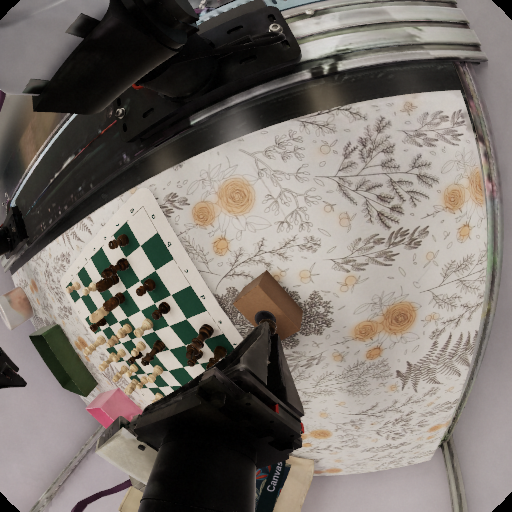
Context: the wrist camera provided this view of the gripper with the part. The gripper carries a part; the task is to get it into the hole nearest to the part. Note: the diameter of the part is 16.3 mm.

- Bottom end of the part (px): (267, 325)
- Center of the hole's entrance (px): (265, 319)
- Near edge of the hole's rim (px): (267, 312)
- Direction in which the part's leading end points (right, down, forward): [0.21, -0.37, 0.90]
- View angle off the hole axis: 36.7°
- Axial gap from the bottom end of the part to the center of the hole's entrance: 16.6 mm
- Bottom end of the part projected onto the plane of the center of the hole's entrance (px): (271, 315)
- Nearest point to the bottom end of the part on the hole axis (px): (261, 329)

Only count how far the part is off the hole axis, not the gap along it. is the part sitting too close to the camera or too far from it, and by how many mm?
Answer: too close to the camera, 6.8 mm

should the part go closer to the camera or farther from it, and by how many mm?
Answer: farther from the camera, 6.8 mm

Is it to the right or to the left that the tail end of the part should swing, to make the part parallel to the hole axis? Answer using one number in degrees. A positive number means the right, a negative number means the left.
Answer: -3.0
